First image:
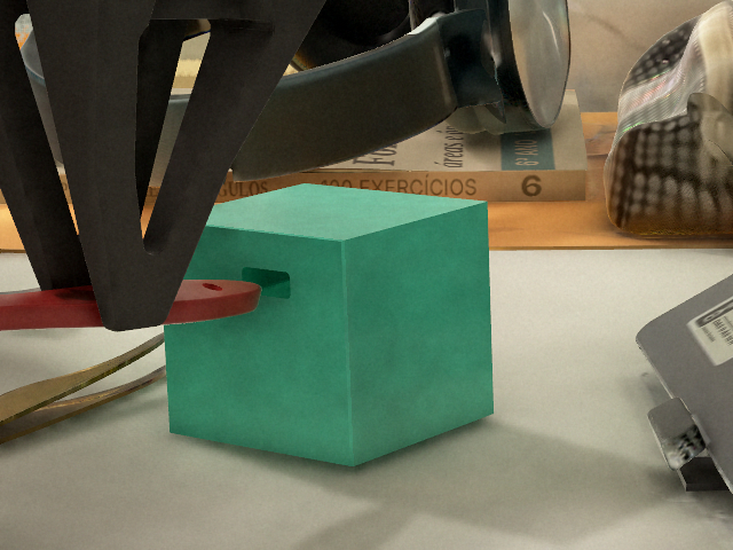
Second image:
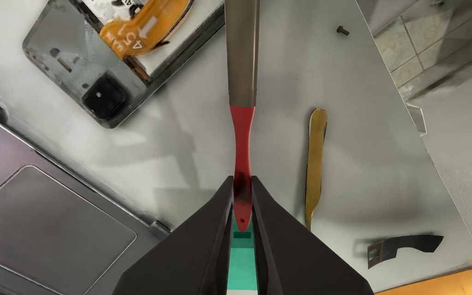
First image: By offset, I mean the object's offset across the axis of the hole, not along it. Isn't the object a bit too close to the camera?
No

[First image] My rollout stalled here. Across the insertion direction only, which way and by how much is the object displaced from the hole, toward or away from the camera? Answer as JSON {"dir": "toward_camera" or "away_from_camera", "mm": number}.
{"dir": "away_from_camera", "mm": 1.1}

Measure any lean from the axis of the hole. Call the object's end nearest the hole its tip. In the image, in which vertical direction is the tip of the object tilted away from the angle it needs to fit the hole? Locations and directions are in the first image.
Down

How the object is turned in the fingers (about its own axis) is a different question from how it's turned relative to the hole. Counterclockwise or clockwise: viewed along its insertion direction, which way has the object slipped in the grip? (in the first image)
It has slipped clockwise in the grip.

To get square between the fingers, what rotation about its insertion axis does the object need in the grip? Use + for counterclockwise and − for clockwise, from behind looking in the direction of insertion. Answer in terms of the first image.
14°

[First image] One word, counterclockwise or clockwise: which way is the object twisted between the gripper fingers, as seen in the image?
clockwise

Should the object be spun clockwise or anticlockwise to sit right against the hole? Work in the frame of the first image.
anticlockwise

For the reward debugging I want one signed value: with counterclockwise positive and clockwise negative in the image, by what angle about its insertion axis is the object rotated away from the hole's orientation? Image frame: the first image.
-14°

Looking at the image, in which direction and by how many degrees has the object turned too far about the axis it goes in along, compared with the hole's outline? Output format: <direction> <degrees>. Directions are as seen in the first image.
clockwise 14

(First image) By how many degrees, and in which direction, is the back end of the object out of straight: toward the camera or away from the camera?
3°, toward the camera

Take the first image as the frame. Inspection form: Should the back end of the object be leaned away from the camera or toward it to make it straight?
The back end should be leaned 3° away from the camera.

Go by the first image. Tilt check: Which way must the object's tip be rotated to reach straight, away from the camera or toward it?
The tip must be rotated 3° toward the camera.

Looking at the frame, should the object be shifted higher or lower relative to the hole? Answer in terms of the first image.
Higher

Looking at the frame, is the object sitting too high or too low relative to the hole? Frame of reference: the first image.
Too low
